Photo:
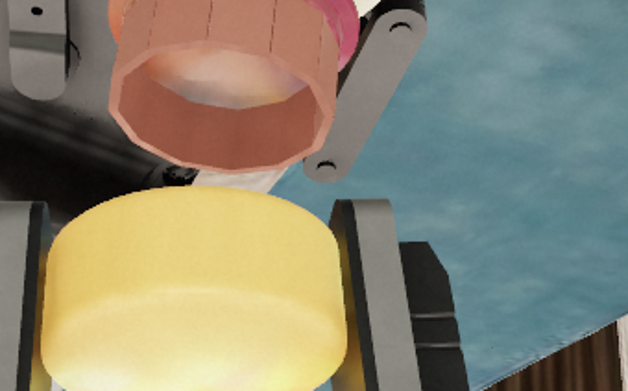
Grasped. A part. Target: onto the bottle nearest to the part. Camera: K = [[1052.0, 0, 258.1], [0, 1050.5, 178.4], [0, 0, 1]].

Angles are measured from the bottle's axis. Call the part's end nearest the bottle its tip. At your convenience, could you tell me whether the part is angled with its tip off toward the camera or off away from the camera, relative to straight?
Away

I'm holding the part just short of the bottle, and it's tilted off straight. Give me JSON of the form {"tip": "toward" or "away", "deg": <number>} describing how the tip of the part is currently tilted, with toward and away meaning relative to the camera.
{"tip": "away", "deg": 2}

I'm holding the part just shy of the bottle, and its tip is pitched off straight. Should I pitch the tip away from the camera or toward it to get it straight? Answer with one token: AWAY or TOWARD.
TOWARD

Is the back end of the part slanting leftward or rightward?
It slants rightward.

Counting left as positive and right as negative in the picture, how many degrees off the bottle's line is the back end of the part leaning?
-9°
